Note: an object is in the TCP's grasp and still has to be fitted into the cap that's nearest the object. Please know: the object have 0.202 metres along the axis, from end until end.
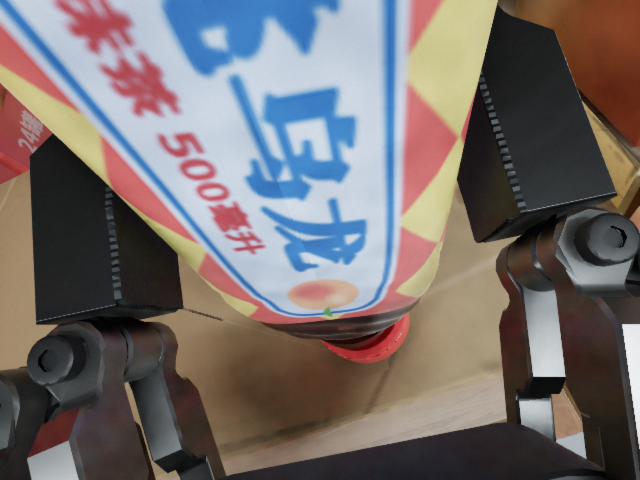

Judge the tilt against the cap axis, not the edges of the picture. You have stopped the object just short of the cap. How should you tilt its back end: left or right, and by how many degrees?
Left, 10°
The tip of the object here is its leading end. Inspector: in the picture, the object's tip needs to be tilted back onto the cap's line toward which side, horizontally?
Right
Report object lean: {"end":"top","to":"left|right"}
{"end":"top","to":"right"}
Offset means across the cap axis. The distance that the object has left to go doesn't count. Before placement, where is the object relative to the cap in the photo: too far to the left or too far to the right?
It's too far to the left.
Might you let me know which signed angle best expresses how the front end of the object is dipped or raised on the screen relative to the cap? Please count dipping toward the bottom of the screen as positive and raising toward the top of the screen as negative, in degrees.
+3°
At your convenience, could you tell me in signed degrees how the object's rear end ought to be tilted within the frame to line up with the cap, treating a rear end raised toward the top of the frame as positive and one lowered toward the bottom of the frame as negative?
-3°
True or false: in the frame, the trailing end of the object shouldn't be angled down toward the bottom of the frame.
False
